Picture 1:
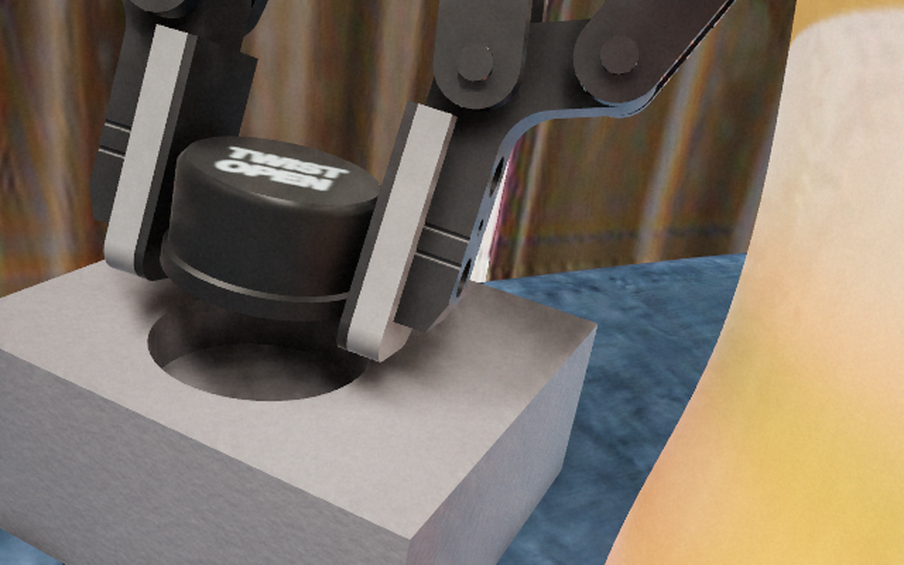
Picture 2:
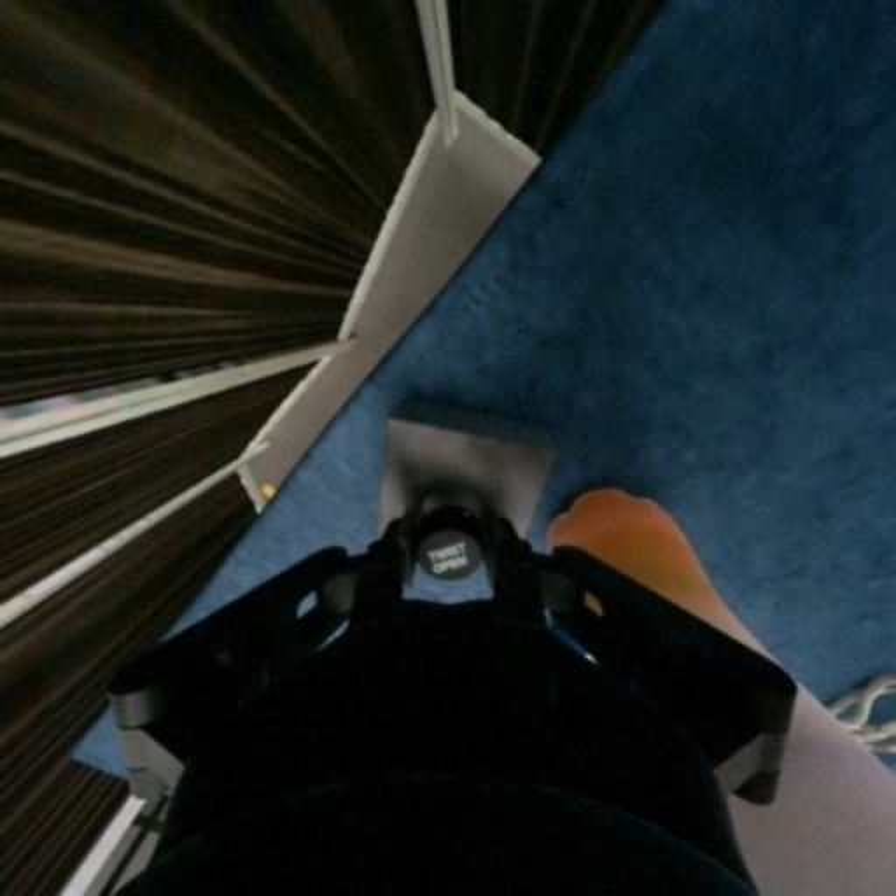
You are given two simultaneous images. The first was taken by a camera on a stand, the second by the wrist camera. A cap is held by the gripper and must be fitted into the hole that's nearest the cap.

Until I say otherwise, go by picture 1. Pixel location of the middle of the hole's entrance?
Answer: (262, 341)
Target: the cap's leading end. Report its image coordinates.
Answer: (269, 271)
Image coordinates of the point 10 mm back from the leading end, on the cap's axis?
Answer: (280, 212)
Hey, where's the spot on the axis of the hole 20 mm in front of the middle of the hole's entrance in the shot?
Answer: (271, 227)
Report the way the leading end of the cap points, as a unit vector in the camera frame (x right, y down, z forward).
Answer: [-0.24, 0.90, 0.37]
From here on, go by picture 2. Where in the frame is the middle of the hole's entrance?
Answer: (451, 516)
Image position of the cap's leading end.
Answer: (450, 532)
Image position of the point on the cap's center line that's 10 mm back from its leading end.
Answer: (450, 546)
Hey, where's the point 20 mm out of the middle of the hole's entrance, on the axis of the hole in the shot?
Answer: (448, 543)
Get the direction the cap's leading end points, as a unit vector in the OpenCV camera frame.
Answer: [0.01, -0.38, 0.92]
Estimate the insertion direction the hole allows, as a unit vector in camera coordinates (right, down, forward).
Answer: [0.09, -0.43, 0.90]
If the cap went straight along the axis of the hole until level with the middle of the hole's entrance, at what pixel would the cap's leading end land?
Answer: (452, 516)
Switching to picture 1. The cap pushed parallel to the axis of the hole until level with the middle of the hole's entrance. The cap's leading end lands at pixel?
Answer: (263, 342)
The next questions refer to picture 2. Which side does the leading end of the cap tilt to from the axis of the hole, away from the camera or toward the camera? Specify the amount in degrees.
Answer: 3.4° away
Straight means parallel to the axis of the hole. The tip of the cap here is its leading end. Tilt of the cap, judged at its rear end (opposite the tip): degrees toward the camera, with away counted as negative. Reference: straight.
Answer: 3.4°
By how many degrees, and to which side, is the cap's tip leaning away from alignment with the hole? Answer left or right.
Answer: 4.0 degrees, left
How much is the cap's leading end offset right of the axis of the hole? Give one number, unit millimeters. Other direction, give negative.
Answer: 0.2
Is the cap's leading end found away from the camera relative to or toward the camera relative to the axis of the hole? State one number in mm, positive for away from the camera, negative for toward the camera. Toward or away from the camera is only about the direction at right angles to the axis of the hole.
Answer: 0.1
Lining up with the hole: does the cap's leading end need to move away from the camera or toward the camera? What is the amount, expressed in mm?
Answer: 0.1 mm toward
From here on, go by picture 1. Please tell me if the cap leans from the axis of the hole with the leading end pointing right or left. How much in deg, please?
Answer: 5.1° left
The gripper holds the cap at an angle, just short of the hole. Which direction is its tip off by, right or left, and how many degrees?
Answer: Left, 5.1 degrees
